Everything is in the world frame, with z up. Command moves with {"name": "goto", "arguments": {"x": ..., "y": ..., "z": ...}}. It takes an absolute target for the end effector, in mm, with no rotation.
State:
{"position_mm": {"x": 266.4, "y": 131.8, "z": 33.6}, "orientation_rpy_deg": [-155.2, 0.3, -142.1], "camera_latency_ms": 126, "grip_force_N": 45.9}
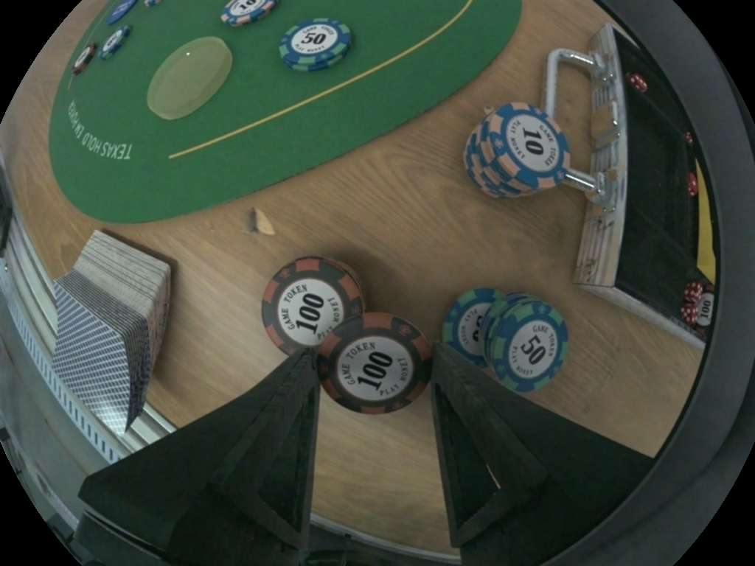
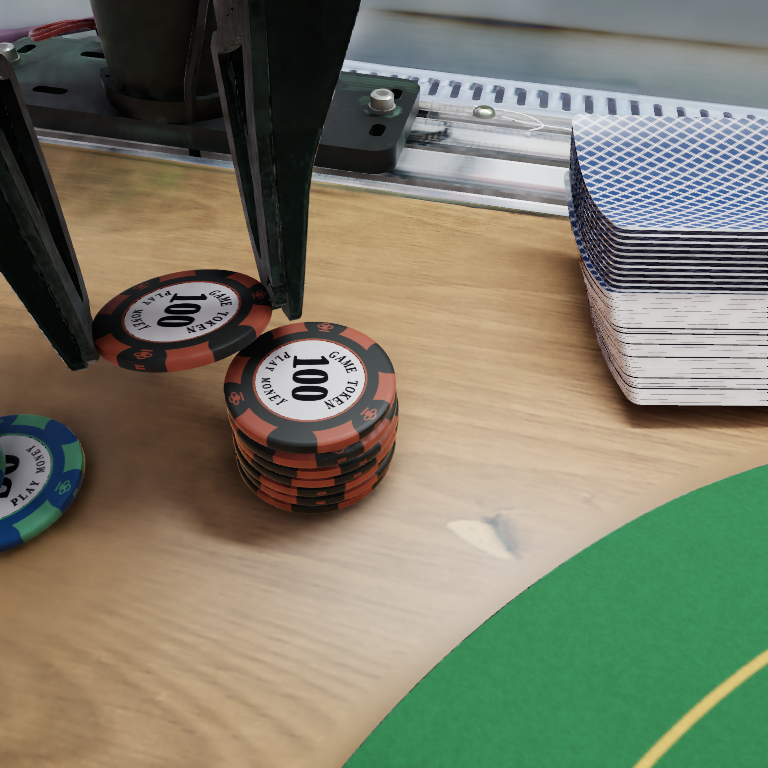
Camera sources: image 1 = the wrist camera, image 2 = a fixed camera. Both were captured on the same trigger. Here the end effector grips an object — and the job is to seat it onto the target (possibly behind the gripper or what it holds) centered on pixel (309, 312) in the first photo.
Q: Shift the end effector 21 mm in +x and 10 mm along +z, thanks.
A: {"name": "goto", "arguments": {"x": 287.4, "y": 131.8, "z": 43.6}}
